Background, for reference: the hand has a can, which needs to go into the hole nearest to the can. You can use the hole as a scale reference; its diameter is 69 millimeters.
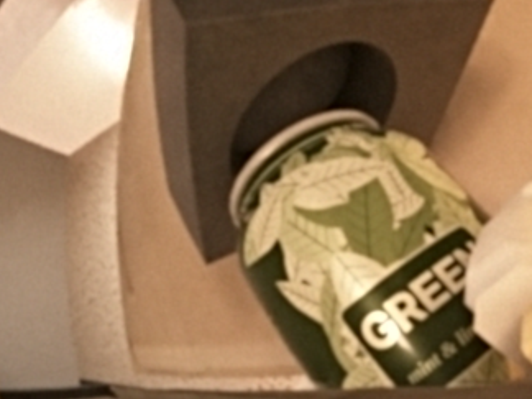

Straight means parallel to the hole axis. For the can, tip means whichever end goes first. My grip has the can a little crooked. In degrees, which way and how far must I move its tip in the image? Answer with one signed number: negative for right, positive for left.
3°
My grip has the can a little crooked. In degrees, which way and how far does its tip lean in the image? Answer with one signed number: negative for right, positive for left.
-3°
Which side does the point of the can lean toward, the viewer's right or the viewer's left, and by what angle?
The viewer's right, 3°
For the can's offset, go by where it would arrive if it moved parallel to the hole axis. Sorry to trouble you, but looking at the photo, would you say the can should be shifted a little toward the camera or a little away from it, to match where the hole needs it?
away
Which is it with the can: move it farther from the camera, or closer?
Move it farther from the camera, 4.4 mm.
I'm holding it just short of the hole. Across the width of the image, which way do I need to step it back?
To the right.
